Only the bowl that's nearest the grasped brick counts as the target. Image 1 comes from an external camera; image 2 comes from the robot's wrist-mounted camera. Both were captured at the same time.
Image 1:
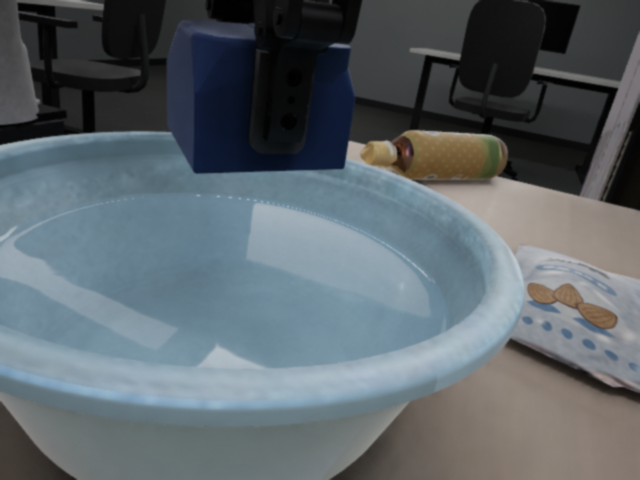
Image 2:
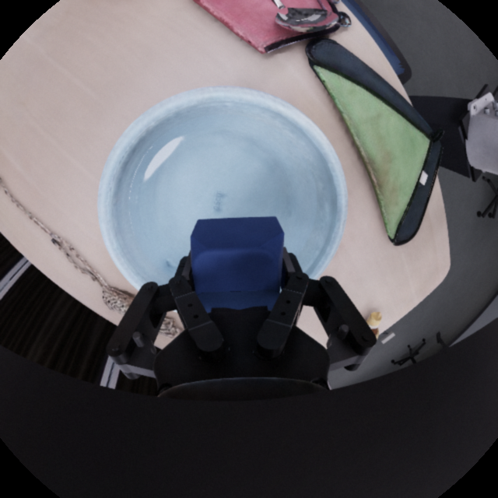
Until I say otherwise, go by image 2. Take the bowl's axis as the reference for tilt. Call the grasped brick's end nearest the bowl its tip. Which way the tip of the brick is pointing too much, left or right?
It points too much to the right.

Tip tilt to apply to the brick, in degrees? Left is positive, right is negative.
+3°

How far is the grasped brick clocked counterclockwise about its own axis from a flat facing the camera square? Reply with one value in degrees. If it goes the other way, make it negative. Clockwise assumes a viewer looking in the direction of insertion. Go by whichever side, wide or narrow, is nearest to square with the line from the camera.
1

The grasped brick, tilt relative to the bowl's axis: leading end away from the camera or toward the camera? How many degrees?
Away, 3 deg

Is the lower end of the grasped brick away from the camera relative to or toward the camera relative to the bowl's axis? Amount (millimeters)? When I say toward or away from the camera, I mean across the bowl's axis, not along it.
Away, 11.2 mm
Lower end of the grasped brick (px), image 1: [251, 146]
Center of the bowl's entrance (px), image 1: [229, 230]
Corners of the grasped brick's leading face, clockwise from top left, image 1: [166, 125], [293, 126], [345, 169], [193, 174]
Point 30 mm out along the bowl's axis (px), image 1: [234, 167]
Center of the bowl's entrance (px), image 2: [222, 224]
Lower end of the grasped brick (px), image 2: [238, 252]
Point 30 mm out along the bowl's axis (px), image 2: [223, 239]
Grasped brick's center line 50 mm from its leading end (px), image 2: [239, 289]
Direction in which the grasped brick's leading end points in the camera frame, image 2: [-0.06, -0.48, 0.87]
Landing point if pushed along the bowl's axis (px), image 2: [235, 233]
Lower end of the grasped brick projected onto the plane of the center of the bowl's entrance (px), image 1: [244, 219]

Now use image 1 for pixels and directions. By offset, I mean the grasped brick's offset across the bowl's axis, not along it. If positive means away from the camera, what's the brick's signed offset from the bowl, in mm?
+15.2 mm

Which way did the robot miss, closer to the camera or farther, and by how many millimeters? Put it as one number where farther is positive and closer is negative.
+15.2 mm
